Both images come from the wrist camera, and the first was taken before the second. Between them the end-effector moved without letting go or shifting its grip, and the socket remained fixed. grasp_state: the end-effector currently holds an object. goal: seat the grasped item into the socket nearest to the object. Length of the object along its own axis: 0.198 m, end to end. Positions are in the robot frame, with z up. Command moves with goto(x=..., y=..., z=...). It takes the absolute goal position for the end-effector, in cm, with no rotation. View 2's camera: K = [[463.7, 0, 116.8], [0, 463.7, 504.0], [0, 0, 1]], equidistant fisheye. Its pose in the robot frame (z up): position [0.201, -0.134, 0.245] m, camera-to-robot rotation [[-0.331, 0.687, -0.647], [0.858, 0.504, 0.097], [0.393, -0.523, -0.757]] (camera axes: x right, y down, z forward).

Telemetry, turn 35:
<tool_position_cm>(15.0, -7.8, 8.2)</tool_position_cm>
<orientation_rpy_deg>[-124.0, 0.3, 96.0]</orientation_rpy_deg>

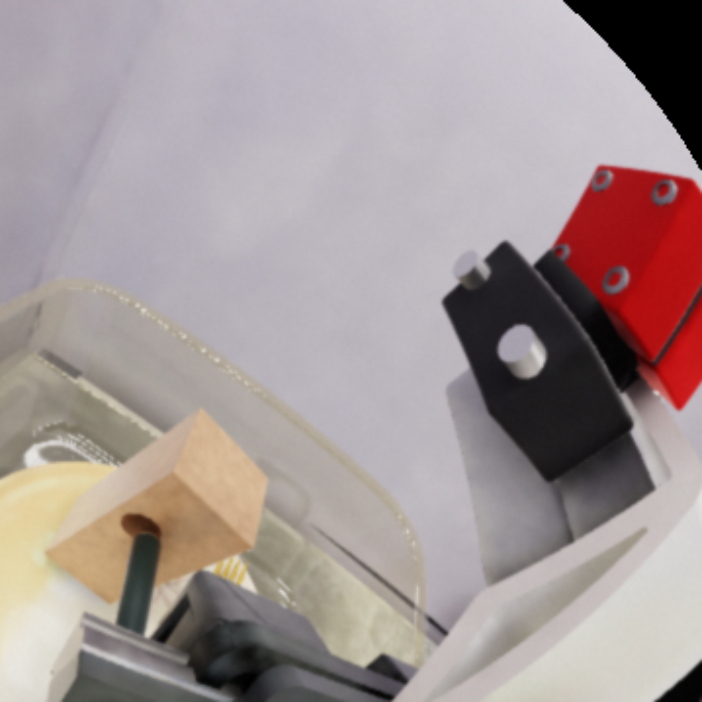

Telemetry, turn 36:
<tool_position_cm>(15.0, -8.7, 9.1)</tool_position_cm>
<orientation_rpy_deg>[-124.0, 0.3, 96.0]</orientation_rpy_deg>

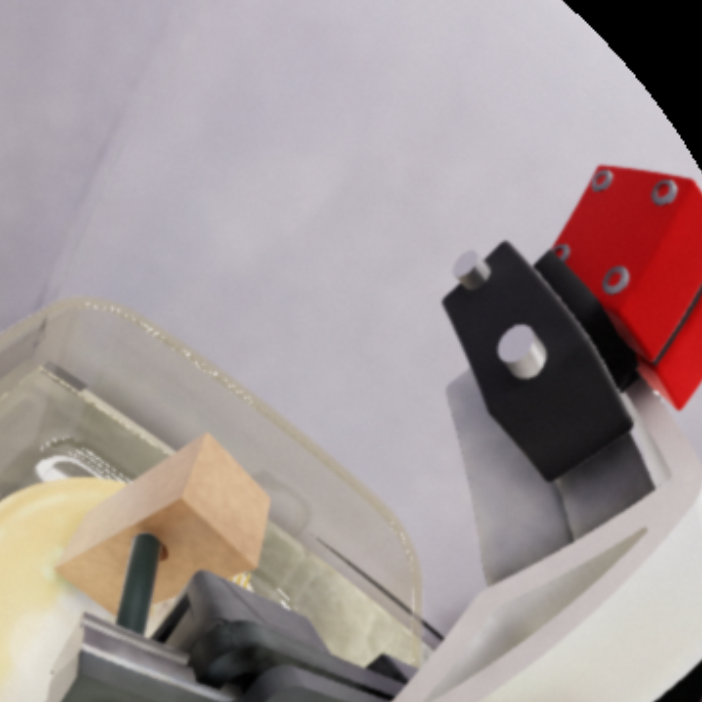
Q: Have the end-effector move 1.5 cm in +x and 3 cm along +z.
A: goto(x=16.5, y=-8.7, z=12.1)
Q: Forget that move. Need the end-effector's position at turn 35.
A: (15.0, -7.8, 8.2)
